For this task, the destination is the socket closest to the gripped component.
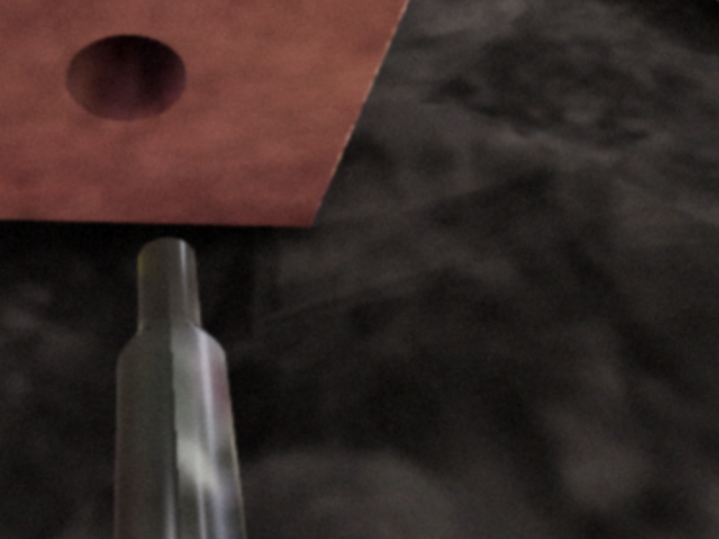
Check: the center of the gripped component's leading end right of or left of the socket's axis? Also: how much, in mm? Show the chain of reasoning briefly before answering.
Leading end at (166, 257), socket at (126, 80)
Gap along the axis ≈ 25.5 mm
Pushed straight in, it lands at (156, 88)
Its miss has a component of 29.6 px right
Scale that way ≈ 7.72 px/mm
Offset = 29.6 / 7.72 = 3.8 mm
Final answer: Right, 3.8 mm

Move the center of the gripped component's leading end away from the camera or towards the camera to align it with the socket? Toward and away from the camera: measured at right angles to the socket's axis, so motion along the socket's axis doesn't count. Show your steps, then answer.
Leading end at (166, 257), socket at (126, 80)
Gap along the axis ≈ 25.5 mm
Pushed straight in, it lands at (156, 88)
Its miss has a component of 9.0 px away from the camera
Scale that way ≈ 5.46 px/mm
Offset = 9.0 / 5.46 = 1.6 mm
Final answer: Towards

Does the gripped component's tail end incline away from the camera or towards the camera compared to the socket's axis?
Towards
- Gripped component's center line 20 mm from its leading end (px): (175, 434)
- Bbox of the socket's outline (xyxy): [65, 34, 187, 121]
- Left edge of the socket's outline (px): (65, 82)
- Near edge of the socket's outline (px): (124, 34)
